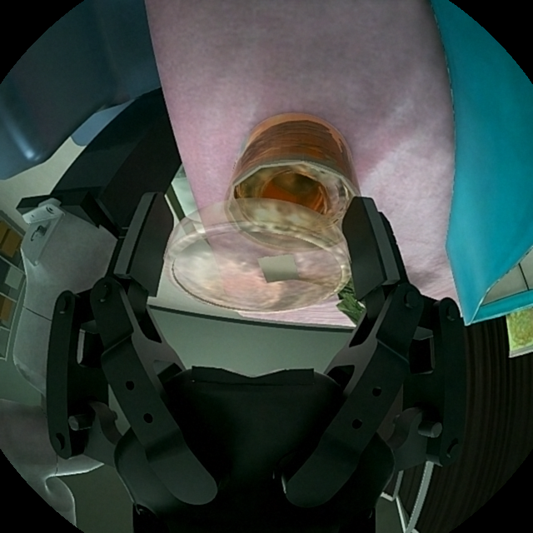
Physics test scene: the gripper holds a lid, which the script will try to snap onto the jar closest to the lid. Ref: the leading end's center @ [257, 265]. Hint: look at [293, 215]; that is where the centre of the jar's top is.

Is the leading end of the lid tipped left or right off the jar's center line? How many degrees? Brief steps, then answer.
Leading end at [257, 265]
10 mm back along its center line: [256, 283]
If it were straight, that would be at [254, 283]
The difference has a component of 2.1 px right
At about 2.11 px/mm, that's 2.1 / 2.11 = 1.0 mm
Its tail end leans asin(1.0 / 10) = 6° that way, so its leading end points left
So: 6 degrees left
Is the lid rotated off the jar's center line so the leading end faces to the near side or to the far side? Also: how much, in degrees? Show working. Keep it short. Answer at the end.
If it were straight, the lid would be seen about 64° from end-on
It's seen about 60° from end-on
Its tail end leans 64 - 60 = 4° to the near side, so its leading end points to the far side
So: 4 degrees to the far side
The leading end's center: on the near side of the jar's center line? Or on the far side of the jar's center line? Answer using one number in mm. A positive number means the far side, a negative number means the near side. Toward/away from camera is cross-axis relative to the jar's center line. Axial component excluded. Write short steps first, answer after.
Leading end at [257, 265], jar at [293, 215]
Gap along the axis ≈ 38.2 mm
Pushed straight on, it lands at [266, 206]
Its miss has a component of 5.8 px to the near side
Scale that way ≈ 1.09 px/mm
Offset = 5.8 / 1.09 = 5.3 mm
So: -5.3
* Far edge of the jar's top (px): [287, 248]
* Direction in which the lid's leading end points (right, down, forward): [0.01, -0.87, 0.50]
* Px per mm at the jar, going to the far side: 1.1
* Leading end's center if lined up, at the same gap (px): [289, 273]
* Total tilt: 7 degrees
